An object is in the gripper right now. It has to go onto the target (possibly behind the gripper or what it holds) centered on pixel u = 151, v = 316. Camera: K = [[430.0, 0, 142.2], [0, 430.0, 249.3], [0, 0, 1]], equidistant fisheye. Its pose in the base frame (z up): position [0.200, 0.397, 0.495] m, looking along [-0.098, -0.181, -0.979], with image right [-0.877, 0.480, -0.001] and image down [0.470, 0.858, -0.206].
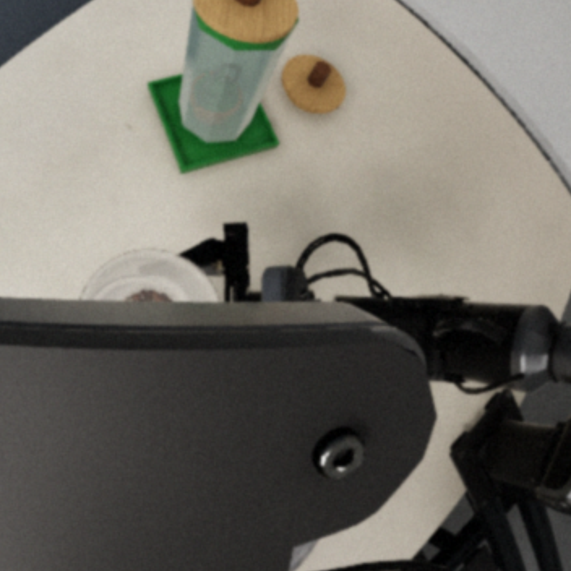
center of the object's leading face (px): (134, 325)
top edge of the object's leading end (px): (135, 274)
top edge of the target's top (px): (151, 275)
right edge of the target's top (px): (193, 316)
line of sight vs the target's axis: 3°
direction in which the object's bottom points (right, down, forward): [-0.06, 0.06, 1.00]
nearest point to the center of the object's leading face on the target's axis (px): (152, 315)
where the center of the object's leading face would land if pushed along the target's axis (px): (135, 326)

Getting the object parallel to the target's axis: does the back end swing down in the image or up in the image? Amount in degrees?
Unclear from this view: somewhere between 64° up and 7° down. I'd look again from closer, or from another side.

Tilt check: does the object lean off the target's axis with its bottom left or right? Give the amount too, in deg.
Unclear from this view: probably between 62° left and 9° right. A closer look or another angle would help.

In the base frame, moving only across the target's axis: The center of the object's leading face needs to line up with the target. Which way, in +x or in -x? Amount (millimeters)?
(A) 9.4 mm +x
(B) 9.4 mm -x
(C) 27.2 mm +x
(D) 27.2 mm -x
B

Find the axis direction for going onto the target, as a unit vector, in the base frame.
[0.00, 0.00, -1.00]

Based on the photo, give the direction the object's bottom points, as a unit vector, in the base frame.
[-0.02, -0.16, -0.99]

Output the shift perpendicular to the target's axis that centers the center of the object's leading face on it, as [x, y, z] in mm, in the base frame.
[-9.4, -0.1, 0.0]

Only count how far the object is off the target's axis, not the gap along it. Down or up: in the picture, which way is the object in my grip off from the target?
down

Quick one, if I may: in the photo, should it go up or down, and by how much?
Up, 4.6 mm
